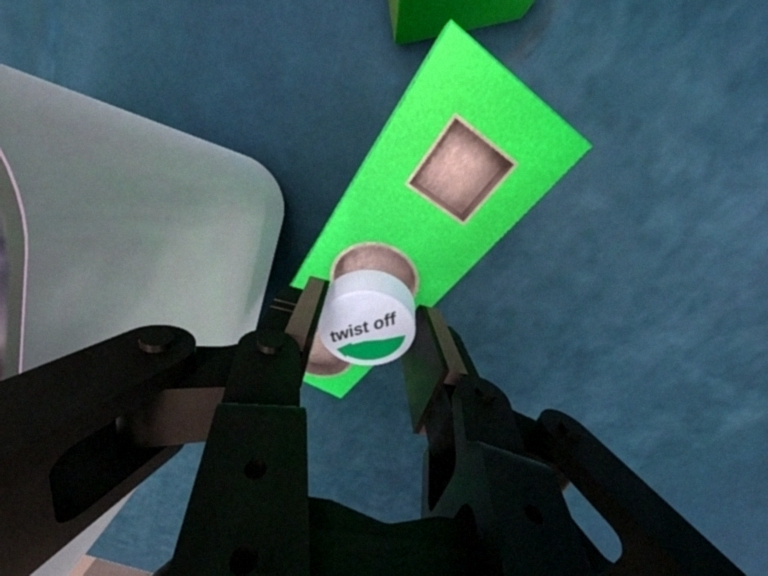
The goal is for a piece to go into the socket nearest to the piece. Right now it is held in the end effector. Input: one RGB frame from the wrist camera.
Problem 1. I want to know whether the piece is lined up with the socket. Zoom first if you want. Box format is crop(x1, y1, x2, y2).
crop(310, 180, 500, 370)
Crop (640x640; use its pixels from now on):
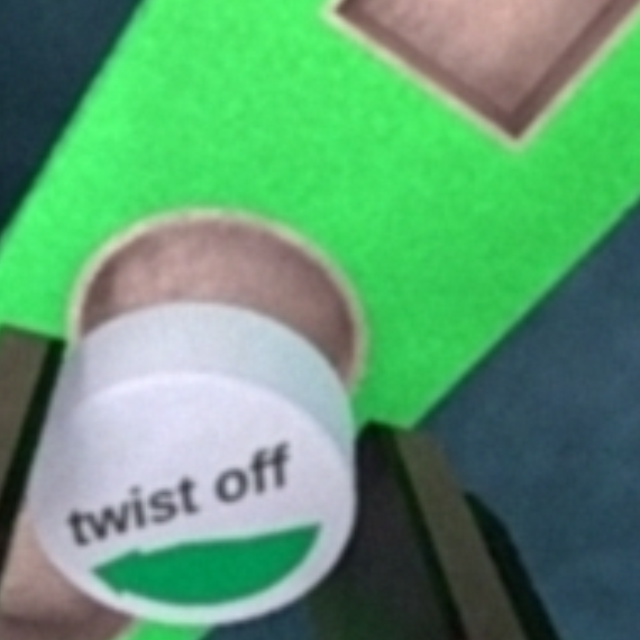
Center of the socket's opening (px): [216, 343]
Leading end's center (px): [196, 435]
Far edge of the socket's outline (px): [195, 446]
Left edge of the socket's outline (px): [79, 316]
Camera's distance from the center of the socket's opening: 13.8 cm
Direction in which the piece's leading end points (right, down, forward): [0.00, -0.55, 0.83]
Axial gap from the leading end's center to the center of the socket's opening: 22.6 mm
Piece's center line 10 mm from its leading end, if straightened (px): [184, 499]
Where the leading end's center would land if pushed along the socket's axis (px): [219, 319]
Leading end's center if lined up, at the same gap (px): [192, 460]

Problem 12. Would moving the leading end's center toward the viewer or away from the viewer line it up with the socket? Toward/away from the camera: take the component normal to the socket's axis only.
Away

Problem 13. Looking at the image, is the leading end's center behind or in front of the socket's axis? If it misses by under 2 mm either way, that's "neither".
In front

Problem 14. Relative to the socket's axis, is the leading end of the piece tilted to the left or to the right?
Left

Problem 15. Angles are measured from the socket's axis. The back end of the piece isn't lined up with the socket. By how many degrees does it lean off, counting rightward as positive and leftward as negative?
+4°

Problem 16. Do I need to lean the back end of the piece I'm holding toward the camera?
No.

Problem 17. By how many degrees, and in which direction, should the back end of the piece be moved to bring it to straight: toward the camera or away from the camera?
3°, away from the camera
